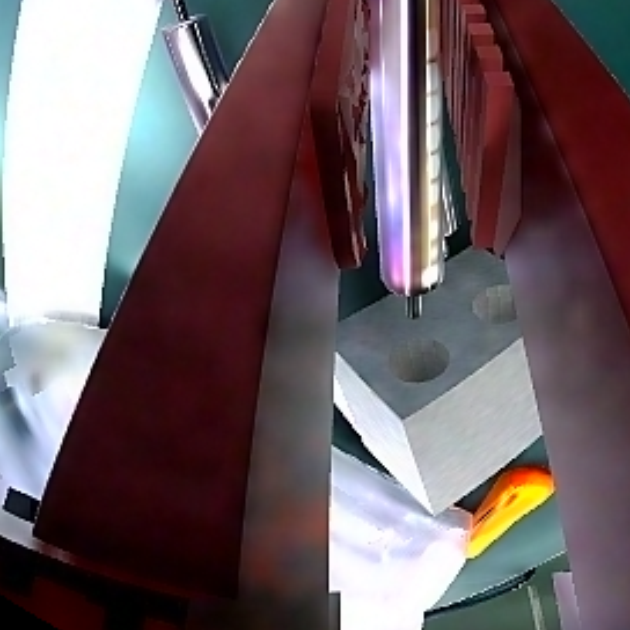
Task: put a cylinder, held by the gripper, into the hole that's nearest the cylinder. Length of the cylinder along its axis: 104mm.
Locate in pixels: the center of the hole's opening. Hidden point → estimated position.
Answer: [418, 359]

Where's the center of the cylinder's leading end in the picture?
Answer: [413, 315]

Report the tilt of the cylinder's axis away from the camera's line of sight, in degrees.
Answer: 44

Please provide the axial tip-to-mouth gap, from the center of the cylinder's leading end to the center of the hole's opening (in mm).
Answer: 12.1

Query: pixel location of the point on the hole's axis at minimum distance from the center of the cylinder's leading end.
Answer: [411, 324]

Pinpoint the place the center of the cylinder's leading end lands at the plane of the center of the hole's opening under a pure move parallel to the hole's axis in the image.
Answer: [421, 351]

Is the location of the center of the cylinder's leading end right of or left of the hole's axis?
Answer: right

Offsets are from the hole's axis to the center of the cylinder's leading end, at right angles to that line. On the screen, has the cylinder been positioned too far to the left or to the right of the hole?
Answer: It has been positioned too far to the right.

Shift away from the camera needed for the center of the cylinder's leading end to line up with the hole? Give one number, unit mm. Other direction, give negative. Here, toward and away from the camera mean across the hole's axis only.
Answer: -2.4

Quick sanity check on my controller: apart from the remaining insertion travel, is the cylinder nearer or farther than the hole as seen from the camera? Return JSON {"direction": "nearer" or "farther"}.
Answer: {"direction": "farther"}
